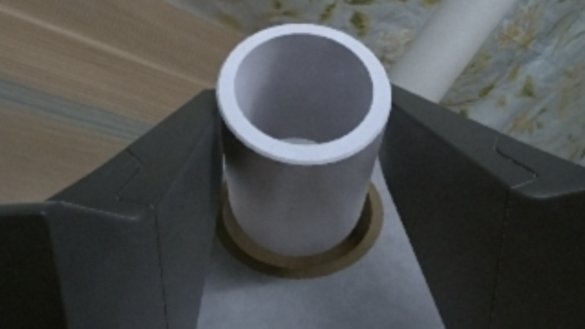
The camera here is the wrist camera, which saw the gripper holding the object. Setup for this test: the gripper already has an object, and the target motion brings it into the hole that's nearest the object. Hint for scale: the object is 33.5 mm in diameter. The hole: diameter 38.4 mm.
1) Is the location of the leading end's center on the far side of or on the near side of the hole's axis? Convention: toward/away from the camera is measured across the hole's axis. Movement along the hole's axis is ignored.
Near side
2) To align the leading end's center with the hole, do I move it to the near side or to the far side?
Far side
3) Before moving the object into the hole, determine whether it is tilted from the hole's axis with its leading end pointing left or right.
Left
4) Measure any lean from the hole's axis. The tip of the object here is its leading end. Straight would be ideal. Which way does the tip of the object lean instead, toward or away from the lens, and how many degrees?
Away from the lens, 21°
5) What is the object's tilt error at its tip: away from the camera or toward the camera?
The tip is off by 21° away from the camera.
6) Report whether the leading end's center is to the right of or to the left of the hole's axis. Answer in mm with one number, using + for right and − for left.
0
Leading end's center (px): [296, 185]
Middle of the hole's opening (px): [297, 203]
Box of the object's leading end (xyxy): [228, 127, 363, 257]
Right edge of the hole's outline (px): [371, 202]
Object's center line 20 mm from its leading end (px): [299, 141]
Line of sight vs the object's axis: 27°
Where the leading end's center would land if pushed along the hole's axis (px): [296, 211]
